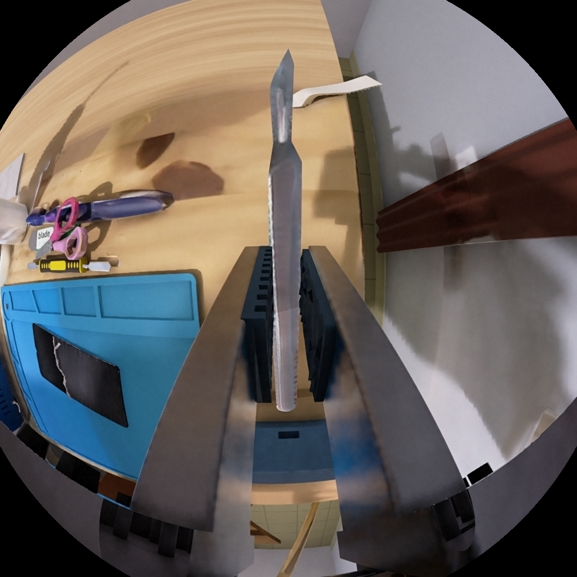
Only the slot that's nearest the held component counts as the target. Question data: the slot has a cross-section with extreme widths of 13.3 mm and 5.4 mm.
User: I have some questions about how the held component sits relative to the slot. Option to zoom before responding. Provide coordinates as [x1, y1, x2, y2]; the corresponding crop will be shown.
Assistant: [250, 370, 370, 490]
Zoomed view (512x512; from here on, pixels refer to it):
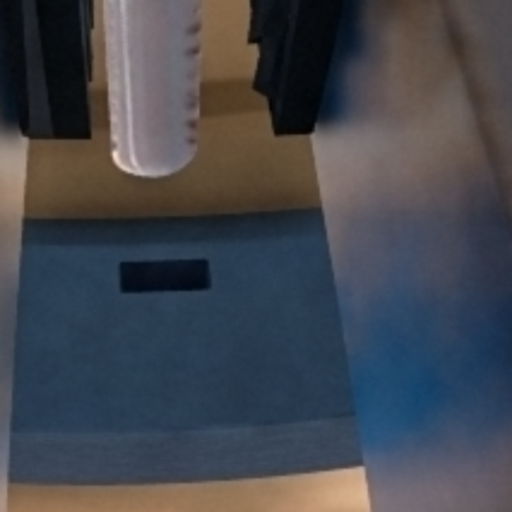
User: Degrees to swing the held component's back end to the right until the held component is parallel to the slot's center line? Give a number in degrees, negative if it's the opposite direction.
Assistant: 0
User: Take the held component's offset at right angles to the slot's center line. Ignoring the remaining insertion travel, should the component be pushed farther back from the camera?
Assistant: Yes.
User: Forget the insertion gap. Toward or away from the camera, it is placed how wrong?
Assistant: Too much toward the camera
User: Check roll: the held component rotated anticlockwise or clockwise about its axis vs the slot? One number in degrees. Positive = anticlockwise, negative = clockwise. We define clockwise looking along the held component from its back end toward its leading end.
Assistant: -1
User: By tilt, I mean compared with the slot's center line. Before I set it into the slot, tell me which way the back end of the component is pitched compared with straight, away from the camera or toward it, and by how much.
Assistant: Away from the camera by 3°
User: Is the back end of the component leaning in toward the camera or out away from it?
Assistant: away
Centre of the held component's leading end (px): (151, 171)
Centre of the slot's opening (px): (164, 275)
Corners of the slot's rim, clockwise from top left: (118, 261), (208, 258), (211, 289), (118, 292)
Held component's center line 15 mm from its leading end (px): (150, 93)
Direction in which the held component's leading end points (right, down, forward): [0.00, 0.92, 0.39]
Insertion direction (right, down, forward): [0.00, 0.90, 0.44]
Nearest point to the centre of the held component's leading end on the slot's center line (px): (164, 160)
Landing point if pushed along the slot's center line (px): (153, 285)
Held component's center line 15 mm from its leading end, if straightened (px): (150, 98)
